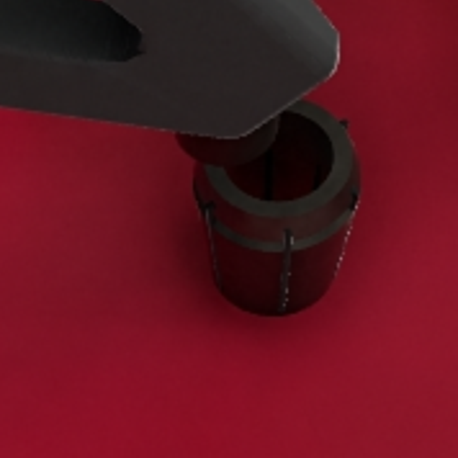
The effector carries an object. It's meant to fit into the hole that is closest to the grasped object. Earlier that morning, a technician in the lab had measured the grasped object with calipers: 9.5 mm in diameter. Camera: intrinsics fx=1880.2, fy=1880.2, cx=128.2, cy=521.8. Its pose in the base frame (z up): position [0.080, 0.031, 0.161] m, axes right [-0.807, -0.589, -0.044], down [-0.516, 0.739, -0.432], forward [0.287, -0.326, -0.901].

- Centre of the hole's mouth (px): (277, 155)
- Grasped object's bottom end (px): (225, 125)
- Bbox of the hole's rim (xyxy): [222, 110, 333, 201]
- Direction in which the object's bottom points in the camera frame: [0.06, 0.41, 0.91]
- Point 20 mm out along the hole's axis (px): (284, 6)
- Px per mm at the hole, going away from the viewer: 9.0
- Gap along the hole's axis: 0.29 cm
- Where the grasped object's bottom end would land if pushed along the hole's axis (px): (225, 144)
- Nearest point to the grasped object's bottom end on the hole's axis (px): (278, 136)
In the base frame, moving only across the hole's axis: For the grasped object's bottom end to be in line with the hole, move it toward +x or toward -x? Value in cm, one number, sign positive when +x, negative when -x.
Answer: -0.46
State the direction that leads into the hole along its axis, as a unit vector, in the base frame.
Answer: [0.00, 0.00, -1.00]
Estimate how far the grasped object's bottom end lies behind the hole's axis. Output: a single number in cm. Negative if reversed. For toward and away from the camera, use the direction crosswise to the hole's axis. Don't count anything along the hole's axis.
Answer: 0.11
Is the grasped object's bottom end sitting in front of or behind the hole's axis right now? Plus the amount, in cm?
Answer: Behind, 0.11 cm
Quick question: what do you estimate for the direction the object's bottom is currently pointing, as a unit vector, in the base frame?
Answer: [0.00, -0.03, -1.00]
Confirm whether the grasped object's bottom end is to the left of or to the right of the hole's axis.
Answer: Left
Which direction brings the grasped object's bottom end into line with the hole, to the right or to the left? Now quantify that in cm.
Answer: Right, 0.48 cm
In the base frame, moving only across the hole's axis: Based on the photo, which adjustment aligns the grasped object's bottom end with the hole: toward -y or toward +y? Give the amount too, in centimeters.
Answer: -y, 0.17 cm
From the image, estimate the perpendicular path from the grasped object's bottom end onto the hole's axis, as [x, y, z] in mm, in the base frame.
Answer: [-4.6, -1.7, 0.0]
